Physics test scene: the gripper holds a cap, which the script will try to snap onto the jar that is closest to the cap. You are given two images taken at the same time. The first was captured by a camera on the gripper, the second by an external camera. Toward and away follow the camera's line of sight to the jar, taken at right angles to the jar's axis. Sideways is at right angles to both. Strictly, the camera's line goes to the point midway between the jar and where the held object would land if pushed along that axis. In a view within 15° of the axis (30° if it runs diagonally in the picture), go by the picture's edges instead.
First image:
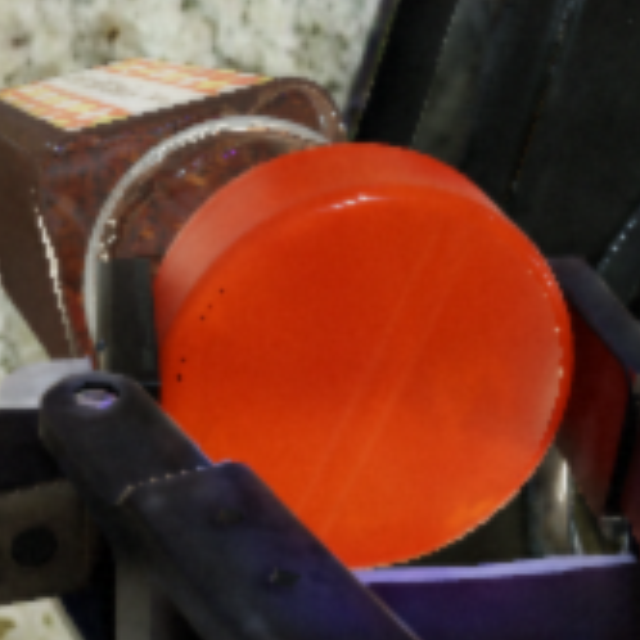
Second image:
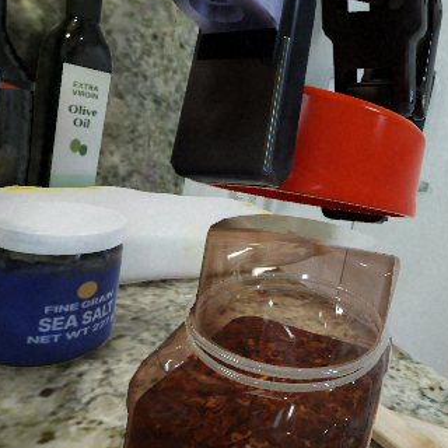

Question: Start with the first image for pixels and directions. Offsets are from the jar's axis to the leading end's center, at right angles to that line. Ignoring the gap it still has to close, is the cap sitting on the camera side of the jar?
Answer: No
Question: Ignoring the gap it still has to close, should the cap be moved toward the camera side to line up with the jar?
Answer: Yes
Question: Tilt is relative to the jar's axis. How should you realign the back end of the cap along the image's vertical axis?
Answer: Tilt it up
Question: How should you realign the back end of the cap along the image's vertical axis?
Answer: Tilt it up
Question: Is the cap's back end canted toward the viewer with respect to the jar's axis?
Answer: yes
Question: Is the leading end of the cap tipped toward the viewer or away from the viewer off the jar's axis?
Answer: away
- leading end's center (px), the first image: (340, 330)
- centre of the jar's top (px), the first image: (291, 307)
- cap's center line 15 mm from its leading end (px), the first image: (362, 374)
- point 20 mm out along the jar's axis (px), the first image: (348, 341)
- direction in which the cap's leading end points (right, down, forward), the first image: [-0.06, -0.26, 0.96]
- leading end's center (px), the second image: (307, 203)
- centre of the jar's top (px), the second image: (309, 241)
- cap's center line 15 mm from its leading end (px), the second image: (318, 146)
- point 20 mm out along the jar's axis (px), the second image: (324, 169)
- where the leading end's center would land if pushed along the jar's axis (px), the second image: (299, 242)
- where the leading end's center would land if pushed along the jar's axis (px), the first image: (310, 312)
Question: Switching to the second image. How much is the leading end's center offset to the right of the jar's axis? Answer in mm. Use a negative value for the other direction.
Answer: -2.4
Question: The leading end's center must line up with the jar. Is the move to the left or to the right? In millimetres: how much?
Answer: 2.4 mm right
